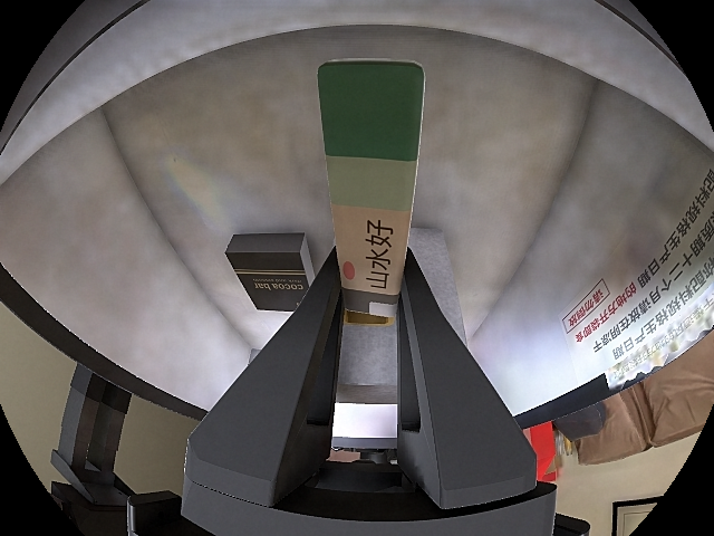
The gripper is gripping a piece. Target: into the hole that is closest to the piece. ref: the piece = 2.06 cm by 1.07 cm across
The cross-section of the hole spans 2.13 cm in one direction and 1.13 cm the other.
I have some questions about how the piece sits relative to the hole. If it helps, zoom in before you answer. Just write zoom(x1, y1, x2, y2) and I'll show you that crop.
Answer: zoom(260, 90, 590, 420)
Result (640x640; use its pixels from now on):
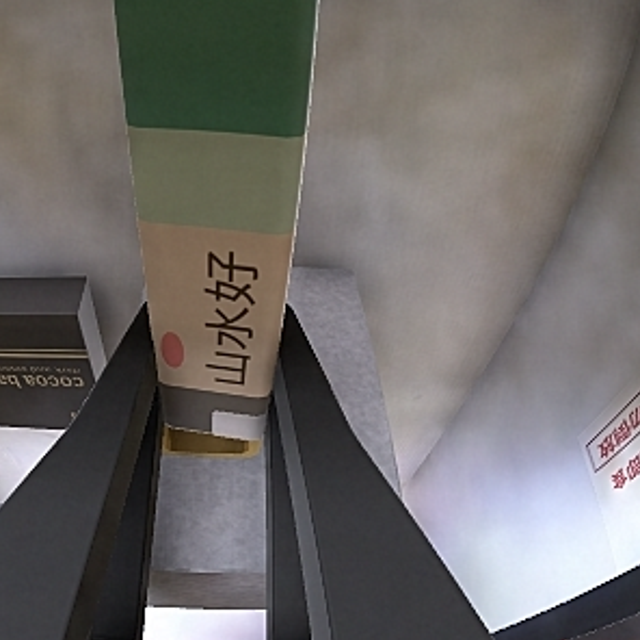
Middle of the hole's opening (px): [207, 432]
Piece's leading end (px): [215, 418]
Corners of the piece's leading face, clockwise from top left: [173, 392], [266, 405], [261, 445], [163, 430]
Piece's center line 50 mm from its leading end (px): [218, 207]
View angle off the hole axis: 30 degrees
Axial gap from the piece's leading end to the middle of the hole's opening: 17 mm
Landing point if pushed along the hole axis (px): [214, 457]
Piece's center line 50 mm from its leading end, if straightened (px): [220, 208]
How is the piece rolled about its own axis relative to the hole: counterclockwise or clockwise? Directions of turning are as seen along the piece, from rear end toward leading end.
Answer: Clockwise
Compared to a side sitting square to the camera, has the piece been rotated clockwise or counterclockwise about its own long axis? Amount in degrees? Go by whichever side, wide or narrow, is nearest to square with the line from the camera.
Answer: Clockwise, 9 degrees
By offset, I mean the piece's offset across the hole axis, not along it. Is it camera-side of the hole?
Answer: Yes.
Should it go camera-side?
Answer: No.
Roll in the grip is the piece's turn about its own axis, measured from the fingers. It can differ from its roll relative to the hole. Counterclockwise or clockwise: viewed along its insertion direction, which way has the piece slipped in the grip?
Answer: It has slipped clockwise in the grip.
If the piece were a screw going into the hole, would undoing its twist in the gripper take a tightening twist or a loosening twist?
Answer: It would take a loosening twist of 8 degrees.
